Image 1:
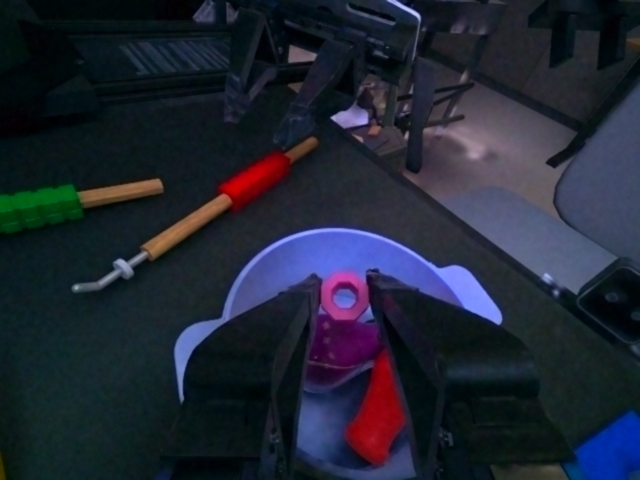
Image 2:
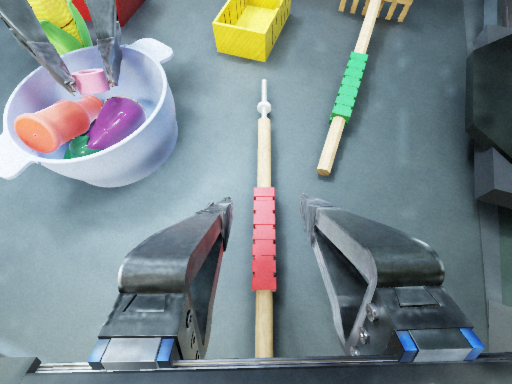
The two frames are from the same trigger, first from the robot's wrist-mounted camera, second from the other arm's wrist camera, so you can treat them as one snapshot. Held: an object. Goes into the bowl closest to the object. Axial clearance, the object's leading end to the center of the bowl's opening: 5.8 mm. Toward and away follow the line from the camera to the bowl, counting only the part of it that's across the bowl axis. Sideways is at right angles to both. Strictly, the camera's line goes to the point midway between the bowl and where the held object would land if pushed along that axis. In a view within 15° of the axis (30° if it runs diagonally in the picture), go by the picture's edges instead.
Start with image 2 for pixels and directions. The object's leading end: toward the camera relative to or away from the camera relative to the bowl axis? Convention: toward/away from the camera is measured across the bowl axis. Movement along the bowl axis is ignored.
toward
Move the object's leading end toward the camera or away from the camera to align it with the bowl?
away
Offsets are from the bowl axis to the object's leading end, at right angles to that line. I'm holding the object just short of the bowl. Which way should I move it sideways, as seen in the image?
Left.
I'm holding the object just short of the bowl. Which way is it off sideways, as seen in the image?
Right.
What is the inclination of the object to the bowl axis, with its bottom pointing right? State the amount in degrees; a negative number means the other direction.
-18
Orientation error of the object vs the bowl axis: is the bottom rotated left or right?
left
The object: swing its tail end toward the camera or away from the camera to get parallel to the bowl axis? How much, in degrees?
toward, 23°
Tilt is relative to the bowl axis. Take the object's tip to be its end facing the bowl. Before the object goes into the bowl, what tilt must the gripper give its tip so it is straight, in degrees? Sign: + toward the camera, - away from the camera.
-23°
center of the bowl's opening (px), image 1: x=359, y=320
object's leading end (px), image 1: x=344, y=300
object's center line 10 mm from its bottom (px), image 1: x=344, y=296
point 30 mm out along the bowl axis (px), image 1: x=379, y=281
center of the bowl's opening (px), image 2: x=87, y=96
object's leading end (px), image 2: x=95, y=90
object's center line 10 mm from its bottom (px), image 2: x=89, y=76
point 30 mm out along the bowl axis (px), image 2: x=58, y=60
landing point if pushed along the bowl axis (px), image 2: x=100, y=96
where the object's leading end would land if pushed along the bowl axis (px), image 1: x=341, y=307
